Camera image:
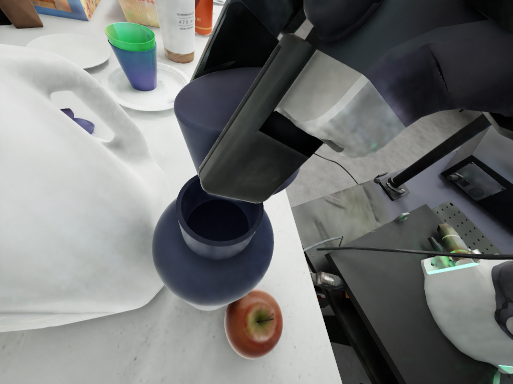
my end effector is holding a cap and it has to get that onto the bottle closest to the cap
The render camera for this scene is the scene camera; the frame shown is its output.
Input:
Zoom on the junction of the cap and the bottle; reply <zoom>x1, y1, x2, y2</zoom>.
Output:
<zoom>120, 90, 370, 340</zoom>
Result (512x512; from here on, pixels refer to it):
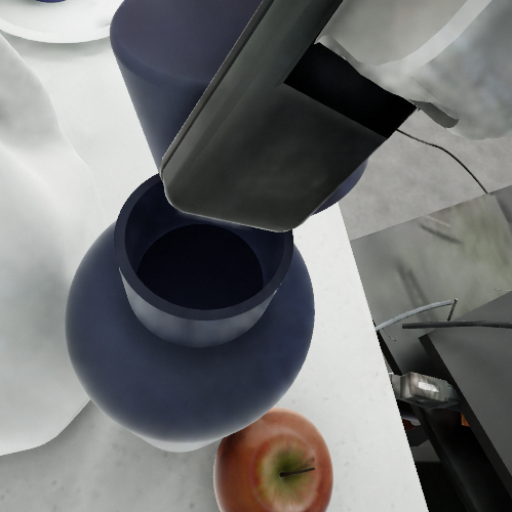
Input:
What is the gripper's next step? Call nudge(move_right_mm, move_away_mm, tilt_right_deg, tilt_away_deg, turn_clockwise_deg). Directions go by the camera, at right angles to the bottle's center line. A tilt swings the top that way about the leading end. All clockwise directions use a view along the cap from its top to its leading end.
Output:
nudge(-7.0, -15.4, 14, -5, 0)
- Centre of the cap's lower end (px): (263, 143)
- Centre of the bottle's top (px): (208, 233)
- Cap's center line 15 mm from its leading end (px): (258, 79)
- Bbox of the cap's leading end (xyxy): [157, 82, 369, 228]
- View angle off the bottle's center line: 28°
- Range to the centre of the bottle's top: 8.4 cm
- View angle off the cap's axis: 48°
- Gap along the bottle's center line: 13 mm
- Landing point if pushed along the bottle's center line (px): (252, 181)
